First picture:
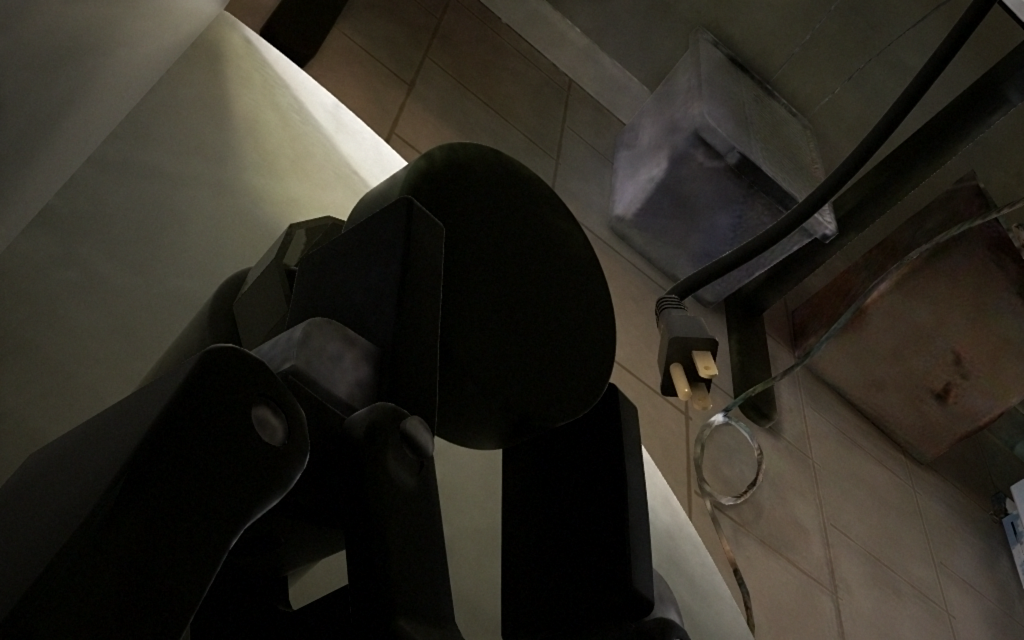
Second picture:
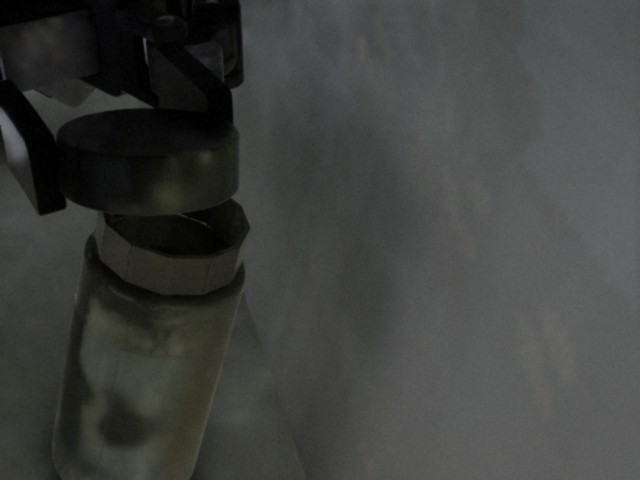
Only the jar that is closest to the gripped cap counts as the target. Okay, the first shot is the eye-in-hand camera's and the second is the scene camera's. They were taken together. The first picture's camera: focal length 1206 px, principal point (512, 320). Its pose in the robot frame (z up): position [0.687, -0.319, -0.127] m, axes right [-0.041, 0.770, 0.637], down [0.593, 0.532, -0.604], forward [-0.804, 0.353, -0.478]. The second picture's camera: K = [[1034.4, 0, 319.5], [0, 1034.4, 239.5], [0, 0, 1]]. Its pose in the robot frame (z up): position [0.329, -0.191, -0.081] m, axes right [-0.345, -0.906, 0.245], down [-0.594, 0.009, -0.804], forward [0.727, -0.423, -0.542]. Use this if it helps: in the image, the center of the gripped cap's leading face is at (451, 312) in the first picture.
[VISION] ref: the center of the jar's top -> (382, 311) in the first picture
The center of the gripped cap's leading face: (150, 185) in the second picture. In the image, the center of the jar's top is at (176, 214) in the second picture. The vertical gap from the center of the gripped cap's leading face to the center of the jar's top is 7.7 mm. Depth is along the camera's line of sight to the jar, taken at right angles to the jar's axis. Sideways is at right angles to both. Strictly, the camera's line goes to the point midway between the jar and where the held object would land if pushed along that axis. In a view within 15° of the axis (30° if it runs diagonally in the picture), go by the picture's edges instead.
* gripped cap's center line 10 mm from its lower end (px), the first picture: (496, 288)
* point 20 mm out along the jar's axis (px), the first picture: (462, 228)
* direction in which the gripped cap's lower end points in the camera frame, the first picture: [-0.69, 0.36, 0.63]
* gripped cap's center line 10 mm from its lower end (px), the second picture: (149, 147)
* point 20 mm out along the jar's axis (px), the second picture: (190, 147)
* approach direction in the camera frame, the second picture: [-0.24, 0.80, 0.54]
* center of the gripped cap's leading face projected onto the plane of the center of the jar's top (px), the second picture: (145, 211)
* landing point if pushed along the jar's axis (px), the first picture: (421, 343)
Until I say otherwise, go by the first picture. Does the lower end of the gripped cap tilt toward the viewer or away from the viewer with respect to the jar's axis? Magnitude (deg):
12 degrees away
